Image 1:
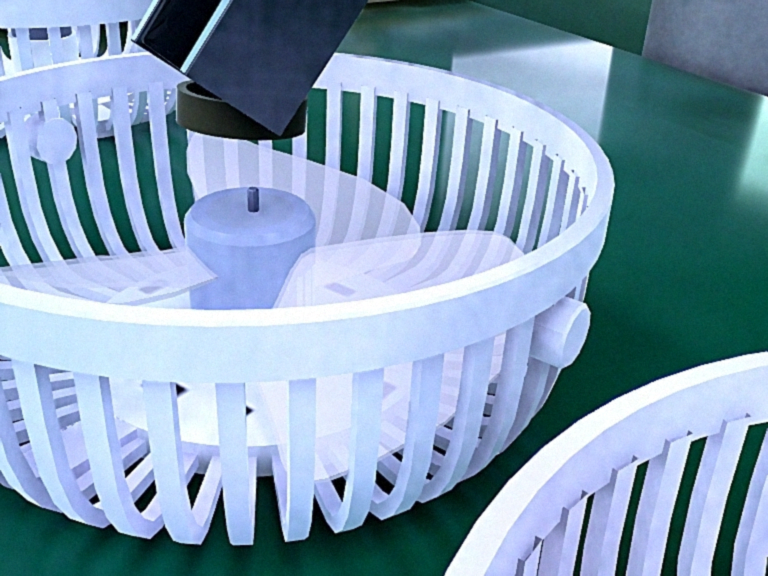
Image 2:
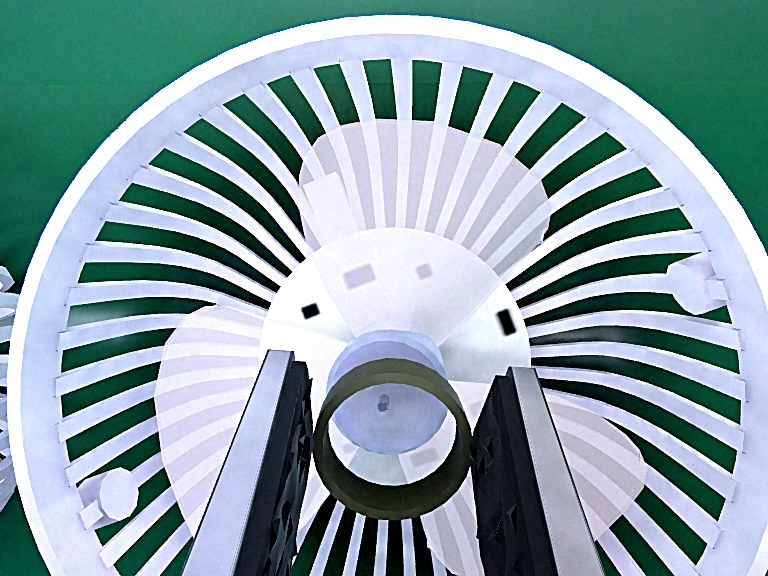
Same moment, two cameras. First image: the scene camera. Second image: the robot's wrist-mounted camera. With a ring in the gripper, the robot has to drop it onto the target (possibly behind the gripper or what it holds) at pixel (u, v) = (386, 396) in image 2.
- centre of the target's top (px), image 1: [250, 209]
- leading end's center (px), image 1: [241, 124]
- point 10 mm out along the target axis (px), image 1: [248, 169]
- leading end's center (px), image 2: [392, 428]
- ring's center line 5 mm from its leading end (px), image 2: [392, 441]
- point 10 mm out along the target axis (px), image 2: [383, 411]
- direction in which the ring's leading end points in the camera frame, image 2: [0.01, -0.18, 0.98]
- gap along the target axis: 19.9 mm
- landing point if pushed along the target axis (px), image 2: [396, 395]
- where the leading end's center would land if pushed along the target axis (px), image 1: [244, 206]
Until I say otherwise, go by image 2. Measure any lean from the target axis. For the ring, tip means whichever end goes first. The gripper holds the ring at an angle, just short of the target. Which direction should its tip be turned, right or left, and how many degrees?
Right, 5 degrees
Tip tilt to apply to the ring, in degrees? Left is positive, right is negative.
-5°
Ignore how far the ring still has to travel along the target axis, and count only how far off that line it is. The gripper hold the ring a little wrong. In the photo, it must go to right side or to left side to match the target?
Left side
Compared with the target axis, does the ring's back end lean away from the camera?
yes
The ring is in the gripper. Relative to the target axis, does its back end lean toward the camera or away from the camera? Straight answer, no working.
away
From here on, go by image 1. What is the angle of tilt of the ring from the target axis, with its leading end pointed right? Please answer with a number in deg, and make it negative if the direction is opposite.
-5
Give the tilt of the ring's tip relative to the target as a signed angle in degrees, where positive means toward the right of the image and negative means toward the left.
-5°
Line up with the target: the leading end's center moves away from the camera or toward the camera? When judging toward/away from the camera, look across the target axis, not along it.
toward
